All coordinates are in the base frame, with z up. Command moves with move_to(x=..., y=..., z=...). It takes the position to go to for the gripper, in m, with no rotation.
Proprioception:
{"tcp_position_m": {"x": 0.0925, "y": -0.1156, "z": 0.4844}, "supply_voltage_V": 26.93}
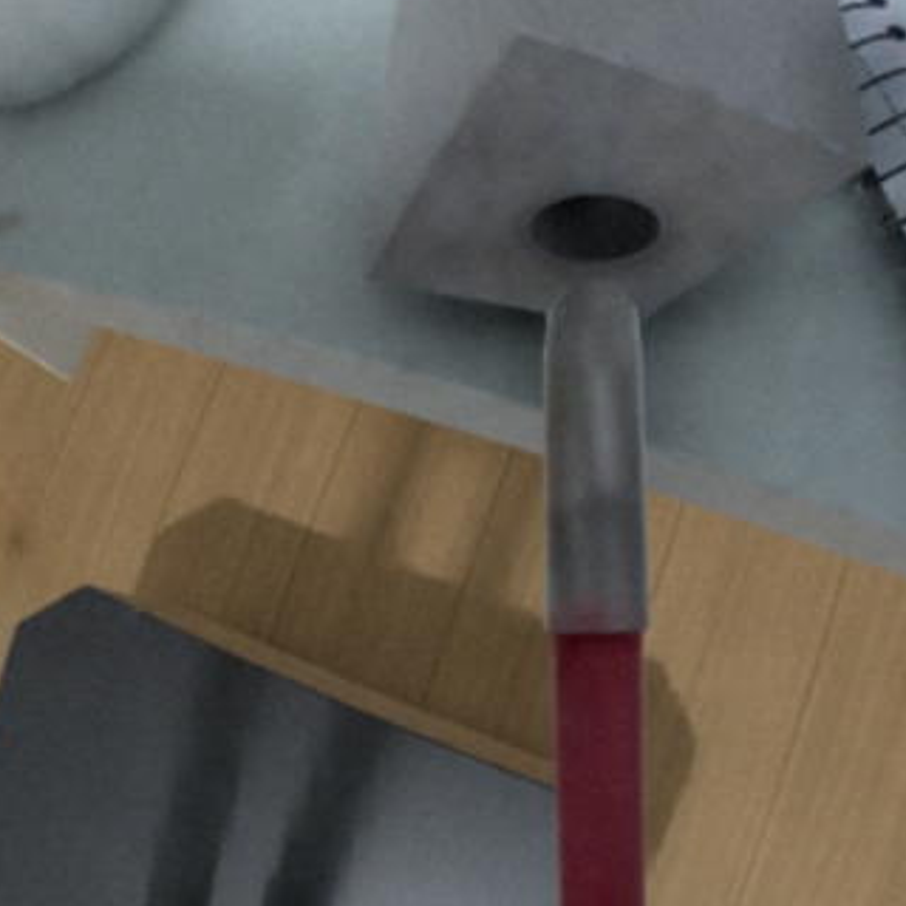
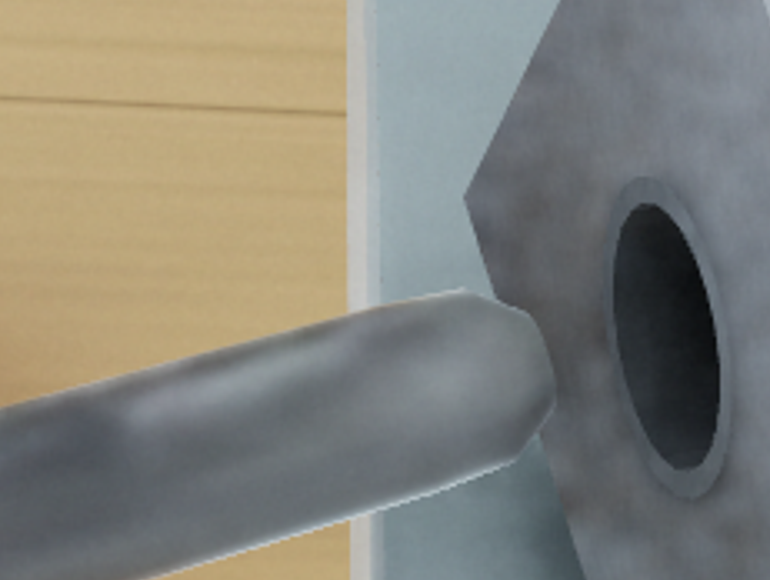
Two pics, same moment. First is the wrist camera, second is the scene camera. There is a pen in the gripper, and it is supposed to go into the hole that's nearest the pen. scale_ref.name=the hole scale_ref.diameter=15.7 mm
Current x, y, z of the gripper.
{"x": 0.0925, "y": -0.1156, "z": 0.4844}
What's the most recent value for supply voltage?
26.93 V
